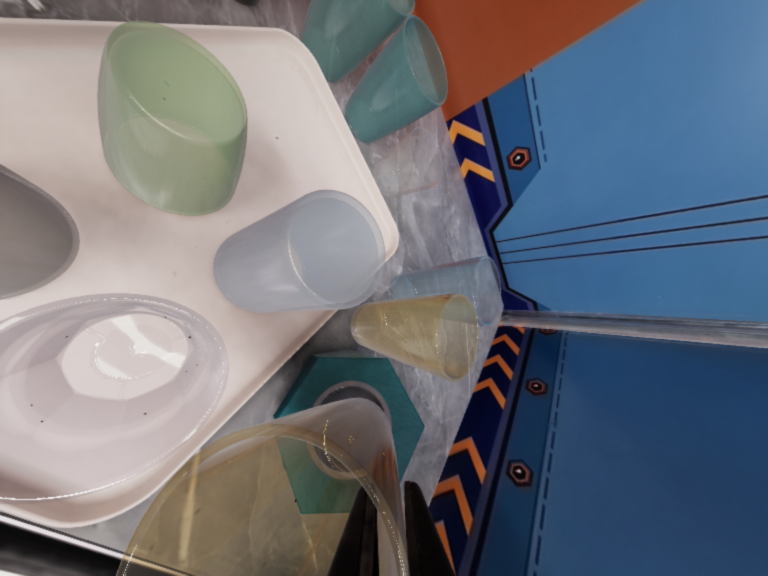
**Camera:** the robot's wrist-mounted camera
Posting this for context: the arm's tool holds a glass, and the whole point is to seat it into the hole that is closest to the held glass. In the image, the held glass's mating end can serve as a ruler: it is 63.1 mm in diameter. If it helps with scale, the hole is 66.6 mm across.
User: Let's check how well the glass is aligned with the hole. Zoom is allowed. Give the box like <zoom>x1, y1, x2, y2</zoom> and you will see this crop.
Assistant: <zoom>230, 306, 500, 576</zoom>
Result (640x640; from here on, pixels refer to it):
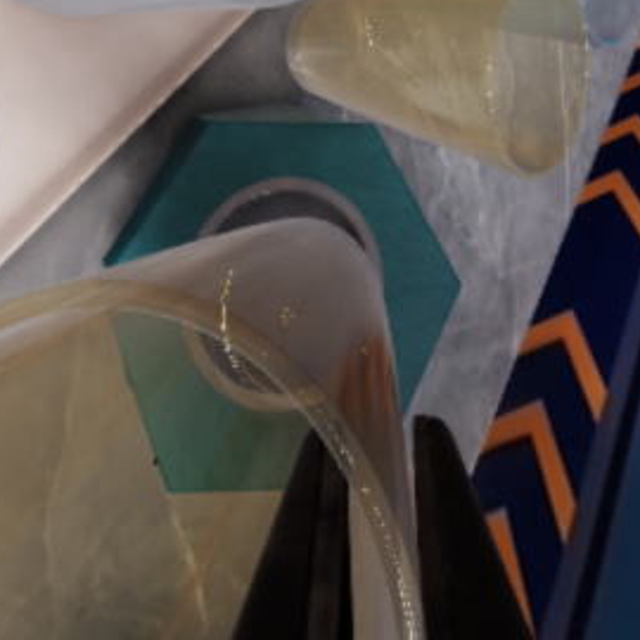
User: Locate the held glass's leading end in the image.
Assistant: (301, 307)
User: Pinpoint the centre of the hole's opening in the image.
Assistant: (283, 285)
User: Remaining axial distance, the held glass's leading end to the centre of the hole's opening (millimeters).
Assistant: Can't tell exactly from nearly end-on: about 0 to 21 mm. A look from the side would settle it.
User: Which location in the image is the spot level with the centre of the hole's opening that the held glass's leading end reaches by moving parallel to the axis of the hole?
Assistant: (302, 302)
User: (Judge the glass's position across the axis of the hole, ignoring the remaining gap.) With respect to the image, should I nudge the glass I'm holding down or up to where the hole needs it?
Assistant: up
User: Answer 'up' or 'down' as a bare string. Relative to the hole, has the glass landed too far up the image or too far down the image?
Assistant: down
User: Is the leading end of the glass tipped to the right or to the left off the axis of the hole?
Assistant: right
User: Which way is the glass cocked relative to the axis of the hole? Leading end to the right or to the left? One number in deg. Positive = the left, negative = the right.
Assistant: -8.7
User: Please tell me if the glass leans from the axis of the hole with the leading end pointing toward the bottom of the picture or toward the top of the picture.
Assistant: up
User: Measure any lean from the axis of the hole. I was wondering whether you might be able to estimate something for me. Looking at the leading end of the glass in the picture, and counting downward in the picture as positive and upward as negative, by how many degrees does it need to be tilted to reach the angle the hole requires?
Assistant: +5.5°
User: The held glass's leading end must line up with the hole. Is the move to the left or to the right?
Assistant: left
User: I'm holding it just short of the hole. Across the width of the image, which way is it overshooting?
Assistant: To the right.
